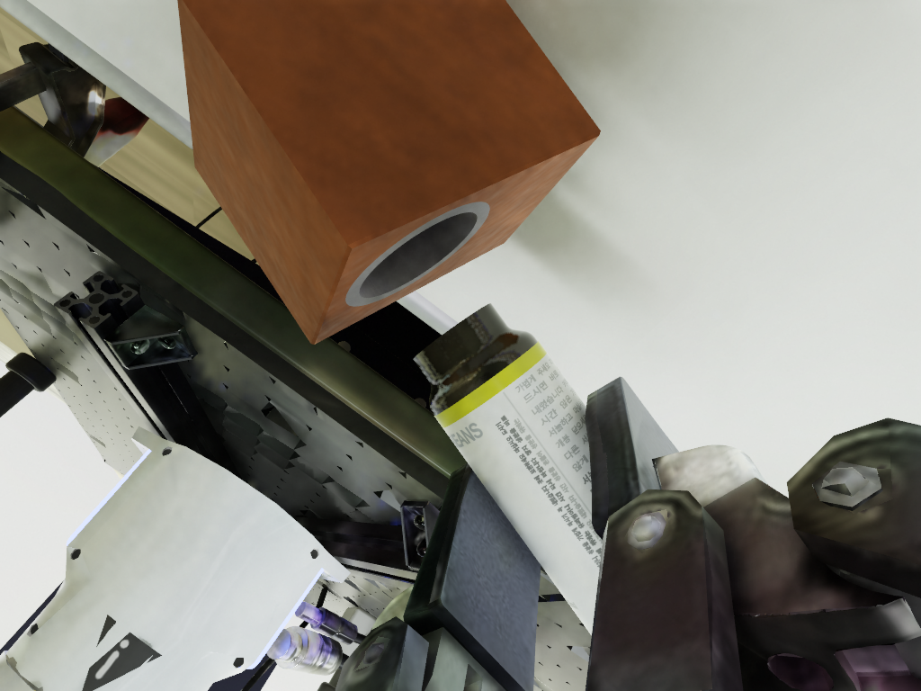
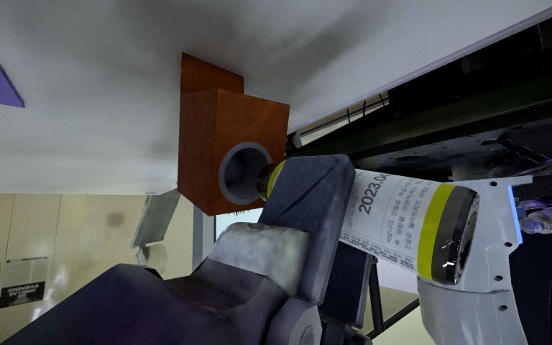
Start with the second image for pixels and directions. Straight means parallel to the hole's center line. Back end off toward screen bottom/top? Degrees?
Toward screen top, 3°
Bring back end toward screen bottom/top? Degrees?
Toward screen bottom, 3°
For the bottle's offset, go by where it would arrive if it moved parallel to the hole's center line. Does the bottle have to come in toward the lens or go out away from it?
in
